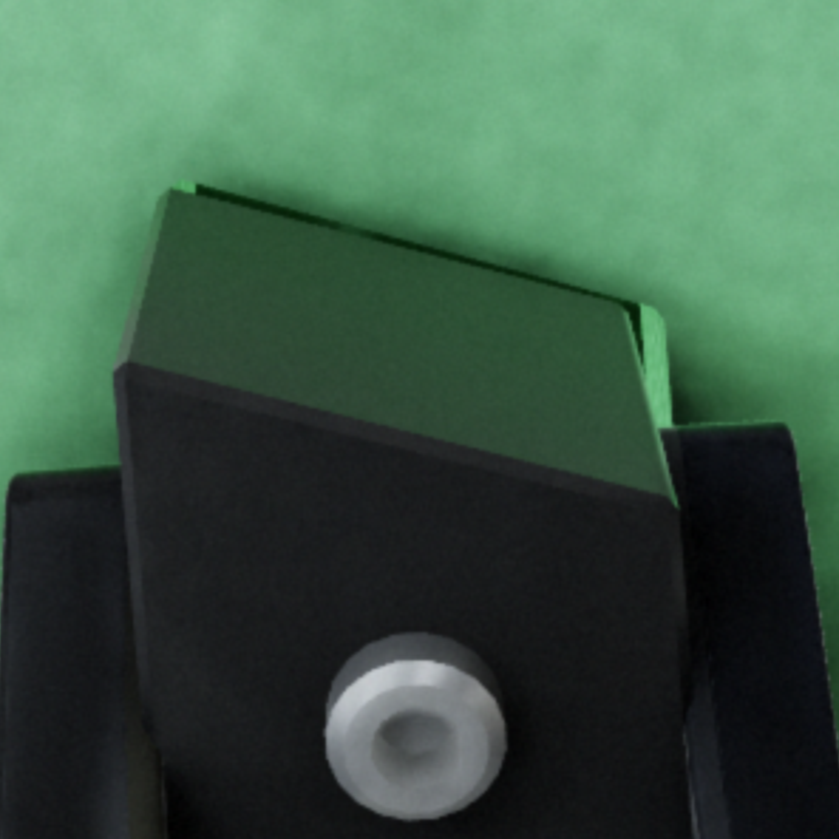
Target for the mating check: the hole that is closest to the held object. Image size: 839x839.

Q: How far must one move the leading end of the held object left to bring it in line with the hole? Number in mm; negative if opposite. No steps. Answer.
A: -1
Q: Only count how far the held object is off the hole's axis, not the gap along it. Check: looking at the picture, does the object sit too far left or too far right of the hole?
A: Too far left
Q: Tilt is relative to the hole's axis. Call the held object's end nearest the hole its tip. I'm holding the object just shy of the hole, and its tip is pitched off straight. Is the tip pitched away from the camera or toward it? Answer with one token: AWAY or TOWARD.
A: TOWARD
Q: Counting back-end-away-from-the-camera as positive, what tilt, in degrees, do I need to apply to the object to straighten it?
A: -7 degrees
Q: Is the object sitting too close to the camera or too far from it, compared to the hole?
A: Too close
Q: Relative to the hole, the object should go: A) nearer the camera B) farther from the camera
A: B
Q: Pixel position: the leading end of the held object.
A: (416, 446)
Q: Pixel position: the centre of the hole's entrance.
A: (438, 477)
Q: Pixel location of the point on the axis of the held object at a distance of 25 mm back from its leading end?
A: (424, 677)
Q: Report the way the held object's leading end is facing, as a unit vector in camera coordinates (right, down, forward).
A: [-0.01, -0.30, 0.95]
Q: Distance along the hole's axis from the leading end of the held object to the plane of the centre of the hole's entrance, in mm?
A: 3 mm
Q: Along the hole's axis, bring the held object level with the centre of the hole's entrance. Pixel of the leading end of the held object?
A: (416, 432)
